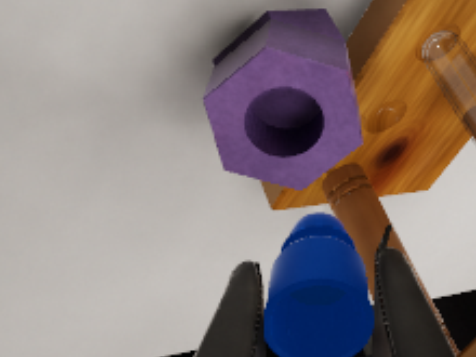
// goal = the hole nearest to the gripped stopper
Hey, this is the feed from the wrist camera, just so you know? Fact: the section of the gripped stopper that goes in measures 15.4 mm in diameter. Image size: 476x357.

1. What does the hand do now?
Shift the gripped stopper 8 mm left and 2 mm toward the camera. Then slide it straight in.
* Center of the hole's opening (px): [284, 122]
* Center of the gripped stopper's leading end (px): [318, 229]
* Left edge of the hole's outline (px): [243, 121]
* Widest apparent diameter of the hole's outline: 80 px
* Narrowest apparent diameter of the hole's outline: 70 px
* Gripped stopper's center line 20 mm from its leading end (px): [318, 324]
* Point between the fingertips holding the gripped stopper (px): [319, 280]
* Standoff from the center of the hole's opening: 31 mm
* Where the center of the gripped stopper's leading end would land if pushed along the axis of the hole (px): [319, 132]
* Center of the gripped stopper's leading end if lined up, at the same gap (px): [273, 218]
